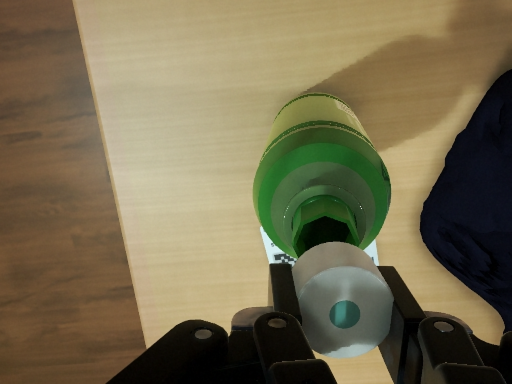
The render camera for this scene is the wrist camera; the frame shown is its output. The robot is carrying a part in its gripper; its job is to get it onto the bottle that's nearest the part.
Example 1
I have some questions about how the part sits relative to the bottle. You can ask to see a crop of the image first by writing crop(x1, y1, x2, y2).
crop(230, 150, 410, 330)
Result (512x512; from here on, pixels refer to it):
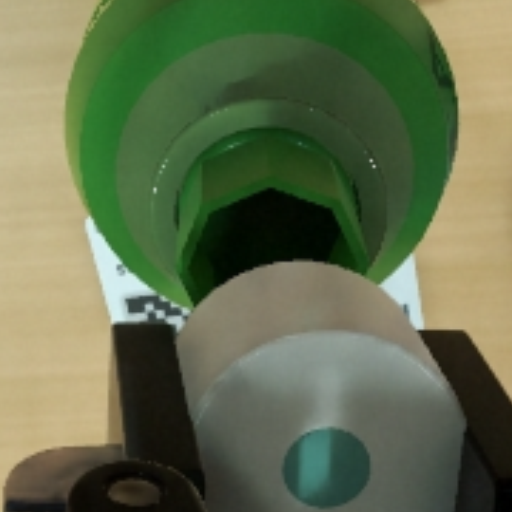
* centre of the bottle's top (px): [272, 266]
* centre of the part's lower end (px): [293, 379]
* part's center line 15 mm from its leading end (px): [316, 441]
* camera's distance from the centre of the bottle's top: 18.8 cm
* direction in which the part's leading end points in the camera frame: [-0.02, -0.26, 0.96]
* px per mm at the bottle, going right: 7.8
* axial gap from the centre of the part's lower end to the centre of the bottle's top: 21.2 mm
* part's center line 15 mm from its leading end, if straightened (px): [301, 447]
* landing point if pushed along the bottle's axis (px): [284, 302]
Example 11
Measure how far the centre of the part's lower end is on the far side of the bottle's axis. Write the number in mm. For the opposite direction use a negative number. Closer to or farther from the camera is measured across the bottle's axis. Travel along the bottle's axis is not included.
5.1
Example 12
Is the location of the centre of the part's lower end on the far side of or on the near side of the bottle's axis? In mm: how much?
5.1 mm to the far side
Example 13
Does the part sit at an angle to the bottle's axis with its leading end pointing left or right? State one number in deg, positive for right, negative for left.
-6
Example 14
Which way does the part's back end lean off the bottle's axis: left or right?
right
